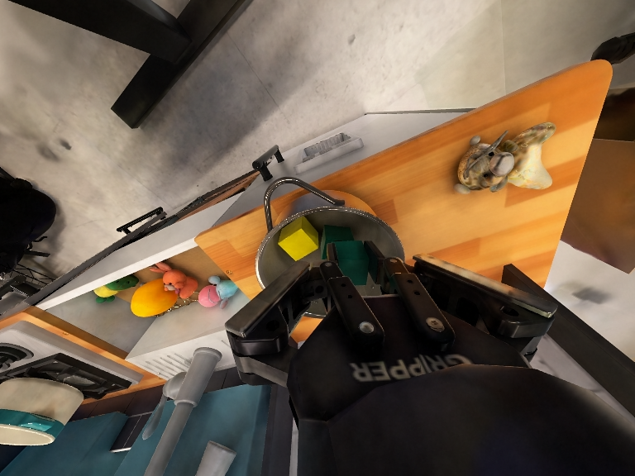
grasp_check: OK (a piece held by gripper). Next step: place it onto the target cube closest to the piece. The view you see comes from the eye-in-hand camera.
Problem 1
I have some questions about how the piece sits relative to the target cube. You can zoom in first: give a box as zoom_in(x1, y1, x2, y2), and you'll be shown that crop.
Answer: zoom_in(290, 220, 390, 320)
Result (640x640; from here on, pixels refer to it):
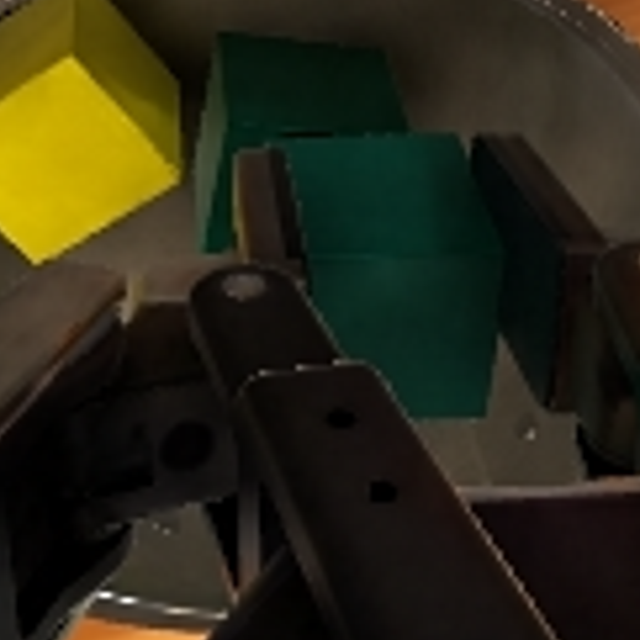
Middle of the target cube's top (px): (304, 209)
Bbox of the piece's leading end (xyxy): [256, 130, 458, 293]
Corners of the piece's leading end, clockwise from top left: (260, 137), (458, 130), (439, 286), (256, 293)
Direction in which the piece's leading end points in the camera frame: [-0.04, -0.51, 0.86]
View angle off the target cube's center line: 38°
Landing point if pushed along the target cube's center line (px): (349, 197)
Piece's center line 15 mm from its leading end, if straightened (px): (368, 279)
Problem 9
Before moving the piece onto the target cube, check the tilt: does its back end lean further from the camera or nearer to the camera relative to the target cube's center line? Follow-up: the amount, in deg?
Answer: 2° nearer
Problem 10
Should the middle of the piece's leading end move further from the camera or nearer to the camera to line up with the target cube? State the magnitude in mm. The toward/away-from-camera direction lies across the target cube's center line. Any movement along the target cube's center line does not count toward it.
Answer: 0.6 mm further
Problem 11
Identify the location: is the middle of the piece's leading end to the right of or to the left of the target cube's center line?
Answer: Right
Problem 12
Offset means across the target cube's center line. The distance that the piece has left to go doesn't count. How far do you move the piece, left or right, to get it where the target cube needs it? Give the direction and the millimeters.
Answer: 7.3 mm left
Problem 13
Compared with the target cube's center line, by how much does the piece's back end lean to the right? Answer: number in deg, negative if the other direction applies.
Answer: +2
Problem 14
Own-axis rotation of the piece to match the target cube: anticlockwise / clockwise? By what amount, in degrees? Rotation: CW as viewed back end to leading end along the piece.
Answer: 9° clockwise
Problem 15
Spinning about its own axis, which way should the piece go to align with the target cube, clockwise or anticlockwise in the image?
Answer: It should go clockwise.
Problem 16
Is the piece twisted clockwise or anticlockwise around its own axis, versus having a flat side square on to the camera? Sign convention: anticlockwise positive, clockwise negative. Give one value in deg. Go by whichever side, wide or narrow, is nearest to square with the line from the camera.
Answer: -17
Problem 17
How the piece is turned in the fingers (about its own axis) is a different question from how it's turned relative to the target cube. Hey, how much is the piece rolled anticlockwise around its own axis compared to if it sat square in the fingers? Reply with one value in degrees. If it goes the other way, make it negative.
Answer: -1
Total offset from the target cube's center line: 7.3 mm
